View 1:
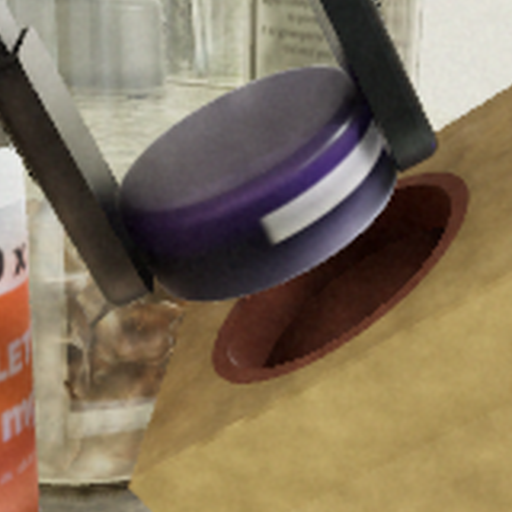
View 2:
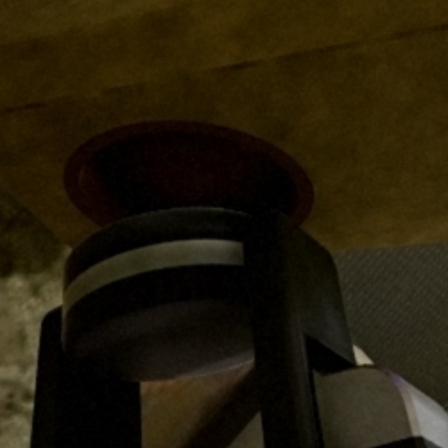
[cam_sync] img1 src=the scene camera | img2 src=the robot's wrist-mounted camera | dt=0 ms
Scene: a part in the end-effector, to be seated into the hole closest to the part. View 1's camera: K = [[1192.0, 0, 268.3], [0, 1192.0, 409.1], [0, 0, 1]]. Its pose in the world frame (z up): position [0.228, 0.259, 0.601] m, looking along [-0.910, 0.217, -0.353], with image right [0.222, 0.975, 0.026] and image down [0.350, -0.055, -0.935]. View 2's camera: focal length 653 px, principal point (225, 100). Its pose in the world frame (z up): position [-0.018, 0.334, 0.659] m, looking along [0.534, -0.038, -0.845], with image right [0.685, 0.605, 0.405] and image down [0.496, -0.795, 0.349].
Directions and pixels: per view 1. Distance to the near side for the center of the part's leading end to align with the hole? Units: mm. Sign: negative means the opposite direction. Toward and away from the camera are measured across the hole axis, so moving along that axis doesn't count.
-0.8
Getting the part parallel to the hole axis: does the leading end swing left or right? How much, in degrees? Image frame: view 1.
right, 9°
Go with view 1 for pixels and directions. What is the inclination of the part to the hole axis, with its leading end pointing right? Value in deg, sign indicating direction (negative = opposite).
-9
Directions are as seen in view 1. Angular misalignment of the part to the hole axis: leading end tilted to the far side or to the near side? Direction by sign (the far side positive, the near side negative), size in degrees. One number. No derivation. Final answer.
7
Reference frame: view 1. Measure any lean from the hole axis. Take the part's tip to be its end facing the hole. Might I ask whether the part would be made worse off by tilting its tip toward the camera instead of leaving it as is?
No
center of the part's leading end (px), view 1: (275, 220)
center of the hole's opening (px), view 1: (334, 273)
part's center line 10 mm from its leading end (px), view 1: (246, 164)
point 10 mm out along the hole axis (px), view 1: (297, 225)
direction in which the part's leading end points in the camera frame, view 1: [0.43, 0.73, 0.53]
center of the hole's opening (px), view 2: (188, 196)
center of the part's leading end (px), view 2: (175, 263)
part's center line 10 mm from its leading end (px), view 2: (181, 316)
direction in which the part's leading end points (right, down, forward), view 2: [-0.14, -0.76, 0.63]
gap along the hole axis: 12.9 mm
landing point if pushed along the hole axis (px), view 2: (183, 201)
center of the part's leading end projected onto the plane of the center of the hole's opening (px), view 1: (324, 283)
